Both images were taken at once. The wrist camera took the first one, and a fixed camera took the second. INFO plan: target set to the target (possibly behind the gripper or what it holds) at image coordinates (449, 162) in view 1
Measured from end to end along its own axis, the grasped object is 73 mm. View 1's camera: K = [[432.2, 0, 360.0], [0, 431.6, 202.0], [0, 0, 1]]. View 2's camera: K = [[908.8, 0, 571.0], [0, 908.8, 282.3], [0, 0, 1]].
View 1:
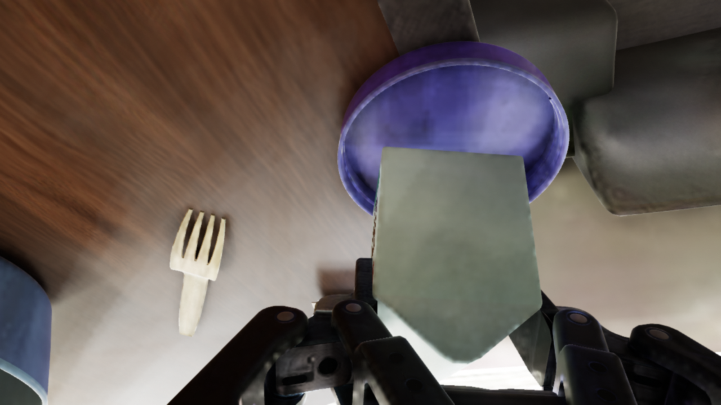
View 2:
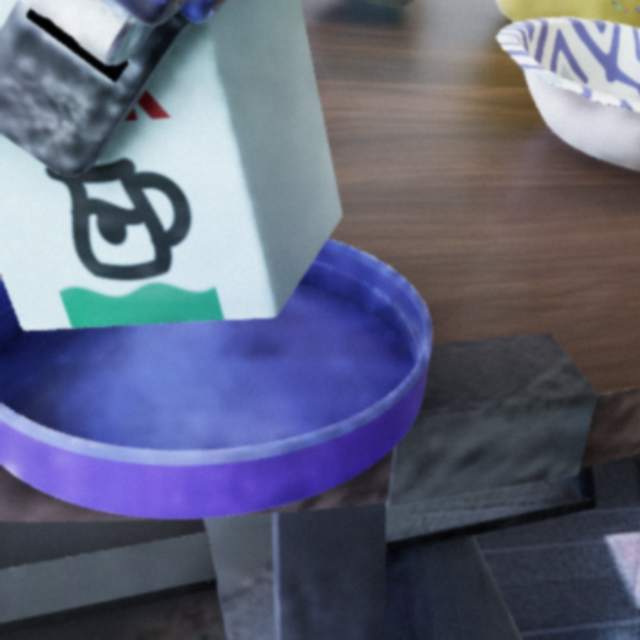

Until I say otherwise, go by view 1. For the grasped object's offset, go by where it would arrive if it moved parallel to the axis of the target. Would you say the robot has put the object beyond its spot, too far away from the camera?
Yes

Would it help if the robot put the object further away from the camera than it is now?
No

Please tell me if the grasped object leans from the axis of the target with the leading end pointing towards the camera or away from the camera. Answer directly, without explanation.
towards

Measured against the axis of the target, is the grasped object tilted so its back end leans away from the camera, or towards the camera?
away

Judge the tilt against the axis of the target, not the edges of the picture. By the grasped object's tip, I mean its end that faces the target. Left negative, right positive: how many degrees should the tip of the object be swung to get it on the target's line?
-5.0°

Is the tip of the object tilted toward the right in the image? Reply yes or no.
yes
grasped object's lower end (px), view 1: [439, 185]
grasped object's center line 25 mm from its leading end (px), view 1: [440, 241]
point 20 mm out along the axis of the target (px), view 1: [454, 197]
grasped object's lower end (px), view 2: [200, 268]
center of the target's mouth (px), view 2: [214, 318]
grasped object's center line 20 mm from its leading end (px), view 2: [175, 181]
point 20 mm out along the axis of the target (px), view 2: [214, 235]
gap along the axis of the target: 9 mm
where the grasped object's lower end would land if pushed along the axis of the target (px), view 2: [200, 305]
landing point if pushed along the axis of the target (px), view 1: [437, 170]

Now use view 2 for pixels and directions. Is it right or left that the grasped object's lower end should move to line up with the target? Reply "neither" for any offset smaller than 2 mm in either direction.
right

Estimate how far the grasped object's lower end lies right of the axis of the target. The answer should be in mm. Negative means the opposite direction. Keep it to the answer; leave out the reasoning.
-3

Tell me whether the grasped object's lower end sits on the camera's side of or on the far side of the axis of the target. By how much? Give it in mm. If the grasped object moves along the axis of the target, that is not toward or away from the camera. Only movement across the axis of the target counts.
6 mm to the far side
